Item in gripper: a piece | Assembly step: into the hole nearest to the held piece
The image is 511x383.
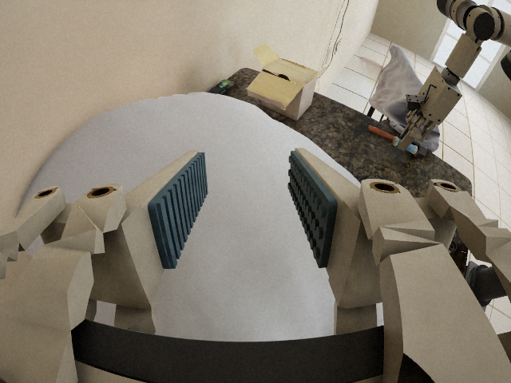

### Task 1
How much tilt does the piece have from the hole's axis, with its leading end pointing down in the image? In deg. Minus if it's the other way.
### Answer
+1
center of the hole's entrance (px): (416, 149)
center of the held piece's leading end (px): (415, 150)
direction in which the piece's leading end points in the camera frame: [0.95, 0.30, -0.08]
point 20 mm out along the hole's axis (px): (409, 146)
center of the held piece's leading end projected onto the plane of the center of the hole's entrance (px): (416, 150)
